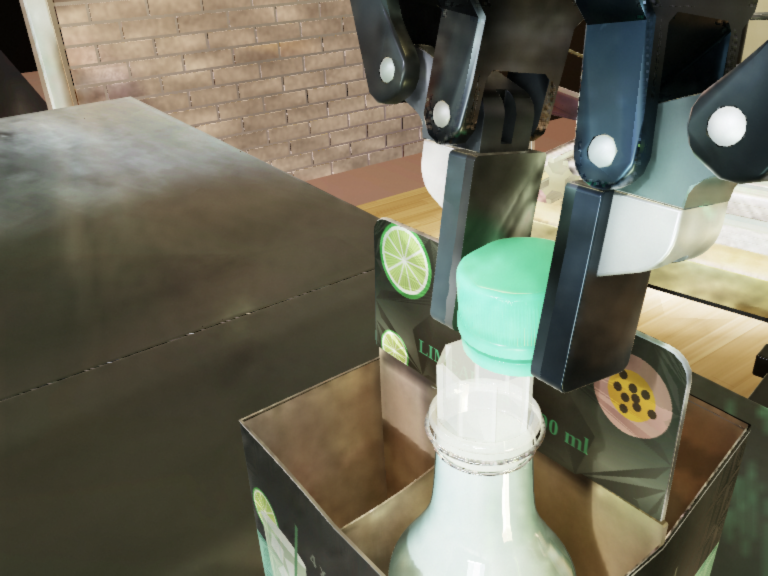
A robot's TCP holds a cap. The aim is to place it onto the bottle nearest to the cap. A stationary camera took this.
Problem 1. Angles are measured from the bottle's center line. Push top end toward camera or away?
away

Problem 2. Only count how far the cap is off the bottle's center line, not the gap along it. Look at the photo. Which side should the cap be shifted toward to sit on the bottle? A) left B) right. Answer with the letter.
A

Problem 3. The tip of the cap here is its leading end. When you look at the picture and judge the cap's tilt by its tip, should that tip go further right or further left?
The tip should go further left.

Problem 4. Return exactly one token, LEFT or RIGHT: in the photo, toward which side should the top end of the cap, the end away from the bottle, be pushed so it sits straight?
RIGHT

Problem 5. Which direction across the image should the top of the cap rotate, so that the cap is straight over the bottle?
Right
